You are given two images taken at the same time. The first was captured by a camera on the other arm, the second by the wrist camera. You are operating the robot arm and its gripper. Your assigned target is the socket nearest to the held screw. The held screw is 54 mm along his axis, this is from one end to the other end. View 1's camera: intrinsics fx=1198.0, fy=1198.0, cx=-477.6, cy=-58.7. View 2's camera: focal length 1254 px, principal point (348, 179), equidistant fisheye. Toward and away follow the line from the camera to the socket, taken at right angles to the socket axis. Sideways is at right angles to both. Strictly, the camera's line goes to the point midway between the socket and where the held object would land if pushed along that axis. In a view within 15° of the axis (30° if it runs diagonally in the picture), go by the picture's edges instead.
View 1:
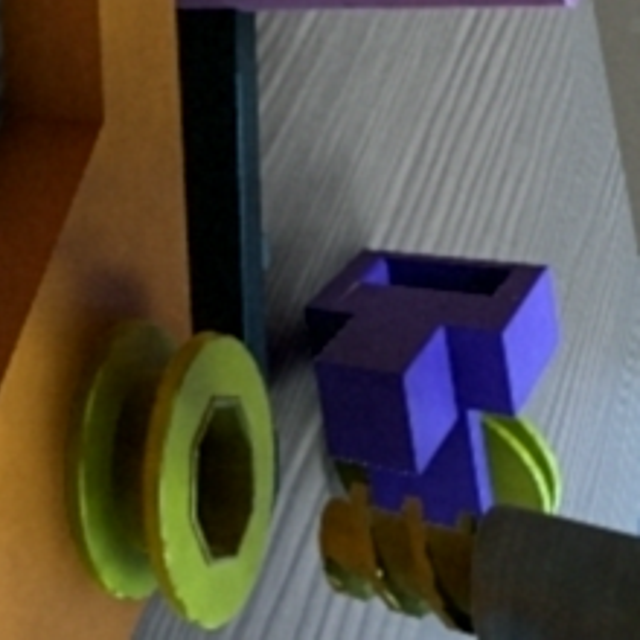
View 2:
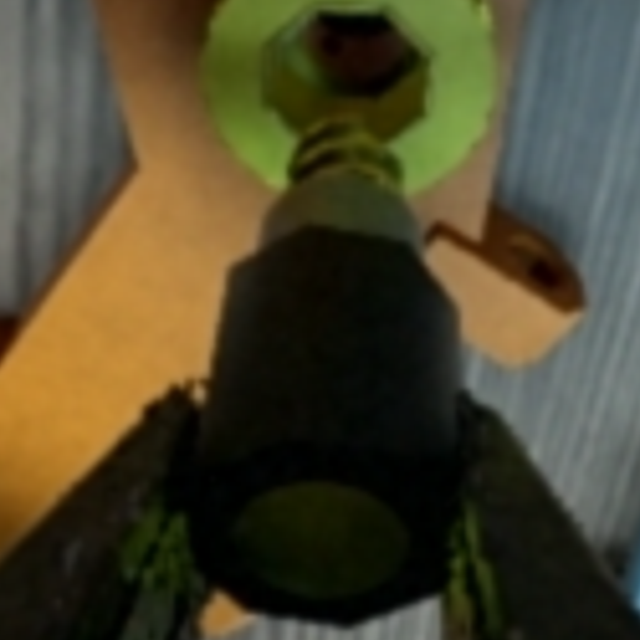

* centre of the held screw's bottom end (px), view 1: (329, 532)
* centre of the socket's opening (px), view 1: (226, 478)
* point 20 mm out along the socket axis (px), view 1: (424, 530)
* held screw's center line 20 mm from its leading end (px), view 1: (557, 599)
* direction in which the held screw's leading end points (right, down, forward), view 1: [-0.63, 0.04, 0.77]
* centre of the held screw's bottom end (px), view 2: (346, 158)
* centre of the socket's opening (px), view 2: (347, 82)
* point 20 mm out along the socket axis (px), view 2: (338, 173)
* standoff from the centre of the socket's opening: 12 mm
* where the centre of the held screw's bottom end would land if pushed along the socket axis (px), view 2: (351, 107)
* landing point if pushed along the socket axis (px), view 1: (219, 502)
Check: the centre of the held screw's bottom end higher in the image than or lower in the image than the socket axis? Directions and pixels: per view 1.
lower
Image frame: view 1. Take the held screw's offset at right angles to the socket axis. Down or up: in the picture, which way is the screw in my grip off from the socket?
down
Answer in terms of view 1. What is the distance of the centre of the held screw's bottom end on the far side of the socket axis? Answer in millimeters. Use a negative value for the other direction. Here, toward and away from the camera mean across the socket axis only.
-1
